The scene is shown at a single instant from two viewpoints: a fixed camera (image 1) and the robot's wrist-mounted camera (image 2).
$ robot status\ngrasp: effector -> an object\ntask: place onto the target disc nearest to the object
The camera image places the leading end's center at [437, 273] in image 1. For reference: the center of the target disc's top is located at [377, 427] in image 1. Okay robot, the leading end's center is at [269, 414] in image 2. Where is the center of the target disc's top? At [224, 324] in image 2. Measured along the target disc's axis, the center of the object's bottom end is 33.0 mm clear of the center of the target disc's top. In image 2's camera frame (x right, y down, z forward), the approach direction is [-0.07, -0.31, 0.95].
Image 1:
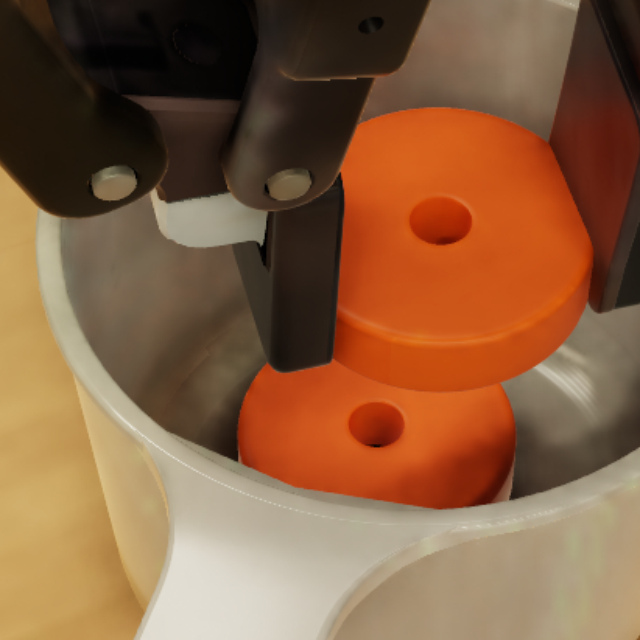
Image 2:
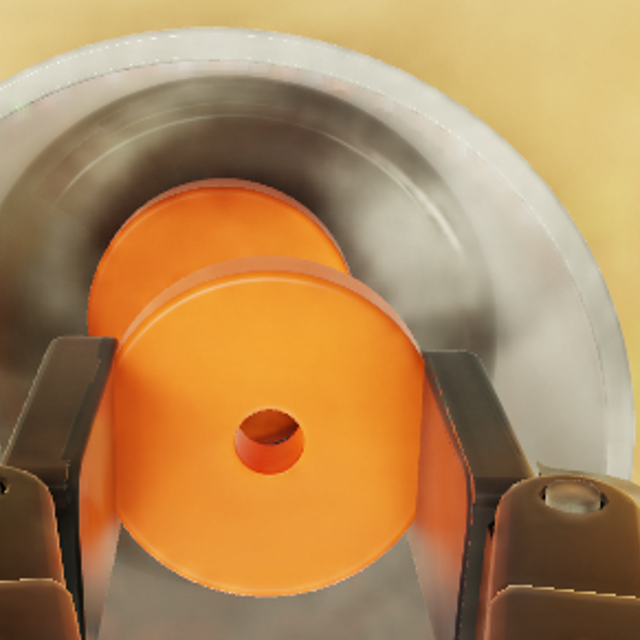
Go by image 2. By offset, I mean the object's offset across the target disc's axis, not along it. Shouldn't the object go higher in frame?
Yes
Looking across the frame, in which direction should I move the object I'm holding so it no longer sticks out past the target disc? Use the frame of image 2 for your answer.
To the left.
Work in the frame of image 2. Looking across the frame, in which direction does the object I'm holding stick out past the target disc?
To the right.
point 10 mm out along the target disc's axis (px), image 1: [378, 381]
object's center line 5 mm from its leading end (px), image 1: [438, 247]
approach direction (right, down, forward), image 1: [0.02, 0.59, 0.81]
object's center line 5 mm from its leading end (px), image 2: [269, 427]
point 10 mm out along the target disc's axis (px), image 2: [221, 342]
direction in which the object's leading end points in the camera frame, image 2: [-0.08, -0.31, 0.95]
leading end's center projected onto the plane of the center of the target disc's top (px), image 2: [270, 344]
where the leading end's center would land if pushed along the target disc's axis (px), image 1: [428, 432]
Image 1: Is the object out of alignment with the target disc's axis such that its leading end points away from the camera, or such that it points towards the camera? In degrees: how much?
0°
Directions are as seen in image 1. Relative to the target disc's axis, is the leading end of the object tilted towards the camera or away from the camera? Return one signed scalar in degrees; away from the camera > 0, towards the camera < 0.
0
